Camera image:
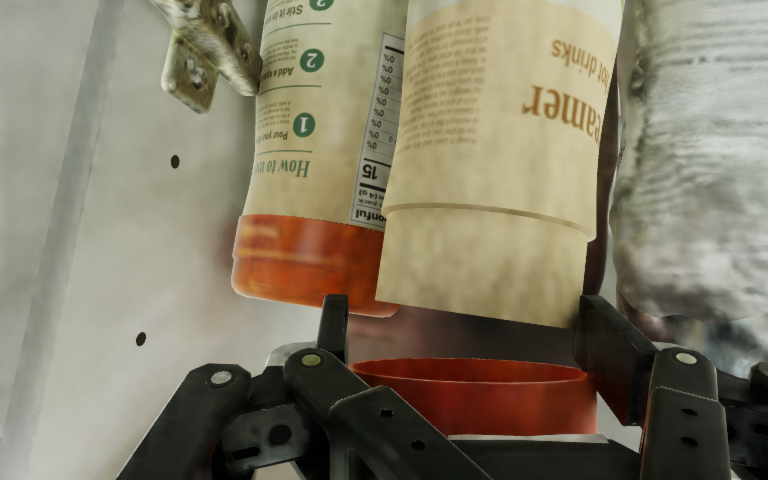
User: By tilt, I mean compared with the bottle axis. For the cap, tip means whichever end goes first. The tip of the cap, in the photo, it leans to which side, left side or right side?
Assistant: left

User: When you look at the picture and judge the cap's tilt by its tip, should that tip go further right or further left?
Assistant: The tip should go further right.

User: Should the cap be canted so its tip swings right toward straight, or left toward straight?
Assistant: Right
